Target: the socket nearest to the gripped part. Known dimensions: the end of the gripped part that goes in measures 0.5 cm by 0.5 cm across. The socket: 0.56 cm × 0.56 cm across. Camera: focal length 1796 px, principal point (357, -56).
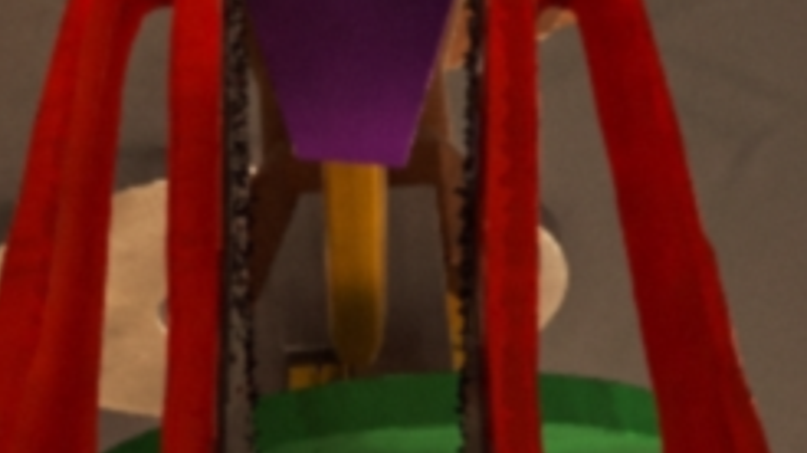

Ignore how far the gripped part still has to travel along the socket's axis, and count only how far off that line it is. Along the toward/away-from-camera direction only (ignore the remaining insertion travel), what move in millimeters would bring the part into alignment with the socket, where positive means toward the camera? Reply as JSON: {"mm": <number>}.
{"mm": 2.0}

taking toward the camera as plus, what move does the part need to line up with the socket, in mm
+2.0 mm

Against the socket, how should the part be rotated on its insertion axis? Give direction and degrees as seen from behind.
Anticlockwise 10.8°

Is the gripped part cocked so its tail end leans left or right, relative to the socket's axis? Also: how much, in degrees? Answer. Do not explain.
0.9° left

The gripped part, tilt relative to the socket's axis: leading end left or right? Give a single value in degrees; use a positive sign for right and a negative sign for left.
+0.9

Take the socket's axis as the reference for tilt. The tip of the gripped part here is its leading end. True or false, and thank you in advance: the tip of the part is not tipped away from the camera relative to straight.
True

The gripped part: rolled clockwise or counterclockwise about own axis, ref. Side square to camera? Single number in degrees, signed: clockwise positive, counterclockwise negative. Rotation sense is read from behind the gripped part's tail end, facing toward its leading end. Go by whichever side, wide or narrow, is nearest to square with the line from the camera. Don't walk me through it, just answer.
+7.5

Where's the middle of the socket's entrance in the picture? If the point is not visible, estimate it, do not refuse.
(318, 376)

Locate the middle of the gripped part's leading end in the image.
(358, 346)

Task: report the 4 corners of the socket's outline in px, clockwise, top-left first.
(286, 349), (346, 345), (350, 403), (289, 407)

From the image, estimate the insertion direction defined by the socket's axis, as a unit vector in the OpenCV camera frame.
[-0.01, 0.57, 0.82]

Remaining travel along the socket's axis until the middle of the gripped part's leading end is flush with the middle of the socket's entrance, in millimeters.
2.5 mm

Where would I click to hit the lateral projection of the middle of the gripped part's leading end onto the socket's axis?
(317, 366)

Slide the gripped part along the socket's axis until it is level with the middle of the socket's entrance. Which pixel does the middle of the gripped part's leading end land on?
(358, 356)

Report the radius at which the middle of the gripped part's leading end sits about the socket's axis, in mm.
4.4
